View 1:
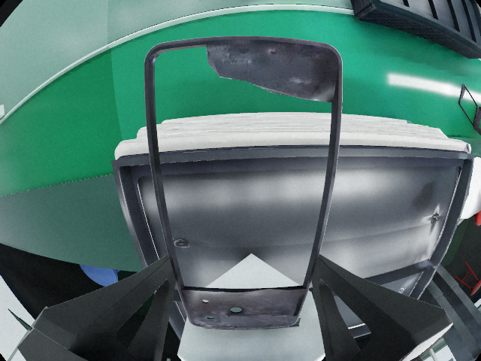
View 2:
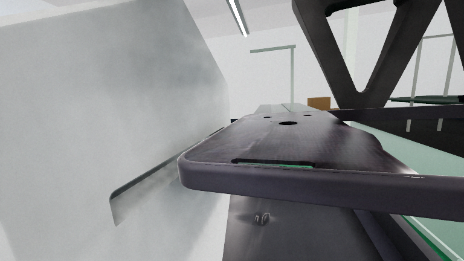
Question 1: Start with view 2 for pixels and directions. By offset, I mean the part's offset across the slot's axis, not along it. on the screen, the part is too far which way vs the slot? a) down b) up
b
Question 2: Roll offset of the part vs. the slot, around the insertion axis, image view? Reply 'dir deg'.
ccw 1.7
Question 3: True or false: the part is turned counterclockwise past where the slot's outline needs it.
True
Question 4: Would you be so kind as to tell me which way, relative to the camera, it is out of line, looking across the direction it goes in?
Away from the camera
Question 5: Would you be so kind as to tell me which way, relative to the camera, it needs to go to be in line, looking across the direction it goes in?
Toward the camera
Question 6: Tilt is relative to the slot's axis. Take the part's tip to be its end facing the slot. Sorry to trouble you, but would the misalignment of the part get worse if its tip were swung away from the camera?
Yes
